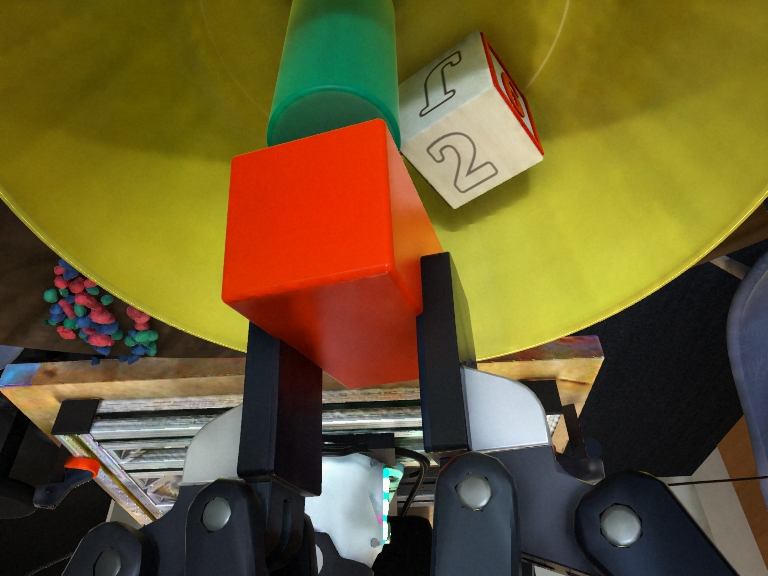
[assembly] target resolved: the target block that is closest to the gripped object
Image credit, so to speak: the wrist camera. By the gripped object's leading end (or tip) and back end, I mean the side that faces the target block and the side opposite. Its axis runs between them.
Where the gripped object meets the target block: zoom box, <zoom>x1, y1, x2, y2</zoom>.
<zoom>100, 0, 470, 370</zoom>
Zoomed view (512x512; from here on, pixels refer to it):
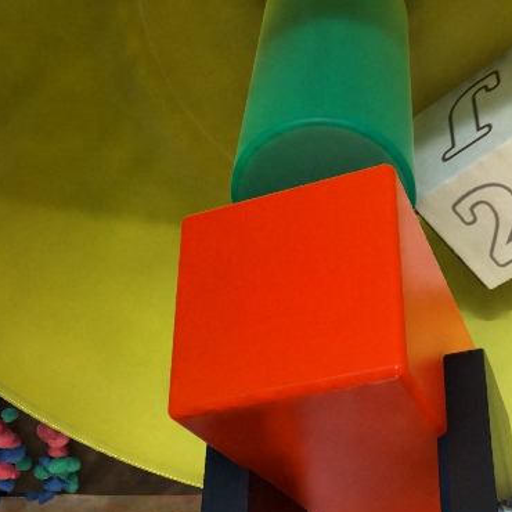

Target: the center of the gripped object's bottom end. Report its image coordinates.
(359, 300)

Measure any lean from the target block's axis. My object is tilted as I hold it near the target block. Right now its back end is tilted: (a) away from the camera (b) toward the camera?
a

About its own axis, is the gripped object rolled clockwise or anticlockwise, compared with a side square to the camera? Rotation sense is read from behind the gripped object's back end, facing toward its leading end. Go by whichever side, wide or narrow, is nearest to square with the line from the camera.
anticlockwise

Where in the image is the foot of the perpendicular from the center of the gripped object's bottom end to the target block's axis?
(321, 240)

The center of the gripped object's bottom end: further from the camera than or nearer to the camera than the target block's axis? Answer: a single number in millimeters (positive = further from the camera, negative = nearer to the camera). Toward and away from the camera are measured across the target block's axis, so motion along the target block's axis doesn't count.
12

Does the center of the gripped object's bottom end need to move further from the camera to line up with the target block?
no

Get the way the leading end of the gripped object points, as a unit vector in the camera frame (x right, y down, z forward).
[-0.06, -0.91, 0.42]

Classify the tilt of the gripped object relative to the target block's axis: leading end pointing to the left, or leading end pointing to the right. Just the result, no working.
left

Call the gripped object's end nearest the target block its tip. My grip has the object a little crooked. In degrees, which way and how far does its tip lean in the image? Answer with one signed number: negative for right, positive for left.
3°

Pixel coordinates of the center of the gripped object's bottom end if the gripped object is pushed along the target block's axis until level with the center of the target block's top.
(359, 264)

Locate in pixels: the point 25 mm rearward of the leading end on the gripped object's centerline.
(366, 448)

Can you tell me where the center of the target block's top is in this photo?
(323, 204)

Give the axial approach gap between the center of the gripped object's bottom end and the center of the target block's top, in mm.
8 mm
